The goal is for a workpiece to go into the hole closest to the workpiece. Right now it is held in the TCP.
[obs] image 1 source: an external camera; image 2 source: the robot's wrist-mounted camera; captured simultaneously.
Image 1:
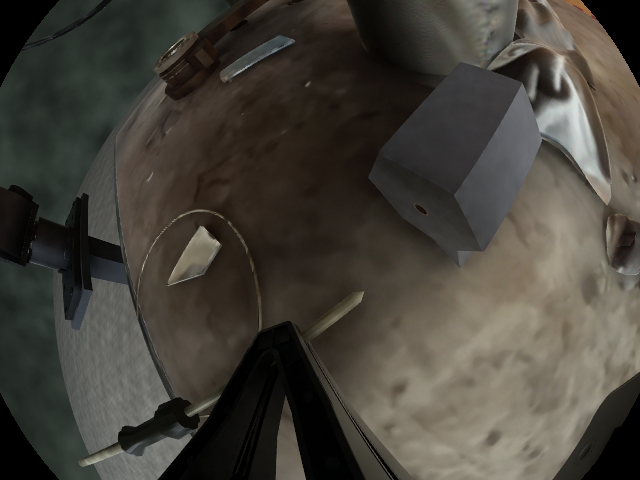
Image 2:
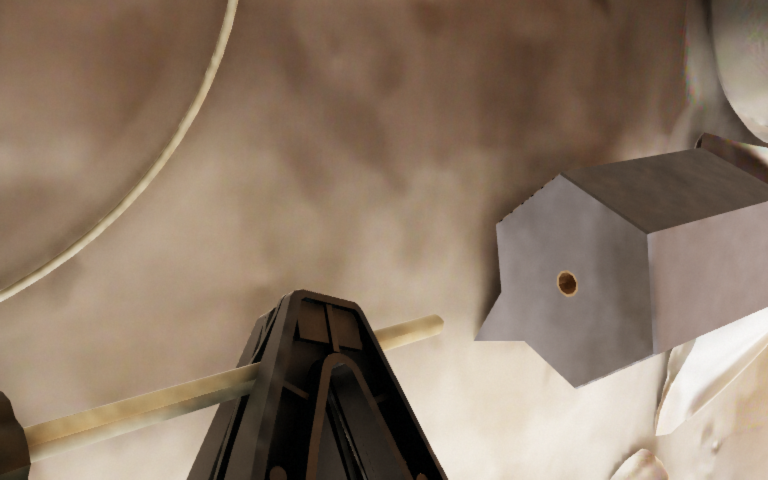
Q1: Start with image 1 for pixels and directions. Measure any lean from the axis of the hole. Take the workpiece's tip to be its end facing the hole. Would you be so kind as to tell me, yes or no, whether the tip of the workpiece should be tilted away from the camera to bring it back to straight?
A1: No
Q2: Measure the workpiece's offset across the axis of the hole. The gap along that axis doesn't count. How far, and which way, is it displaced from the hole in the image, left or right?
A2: 3 mm right
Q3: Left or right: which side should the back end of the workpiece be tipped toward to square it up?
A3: Right
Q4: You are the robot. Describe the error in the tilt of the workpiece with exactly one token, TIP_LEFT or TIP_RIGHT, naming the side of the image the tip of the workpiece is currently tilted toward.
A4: TIP_RIGHT
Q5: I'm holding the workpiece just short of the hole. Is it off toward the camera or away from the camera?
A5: It's off away from the camera.
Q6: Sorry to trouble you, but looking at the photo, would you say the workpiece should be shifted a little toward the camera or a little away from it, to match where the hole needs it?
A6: toward
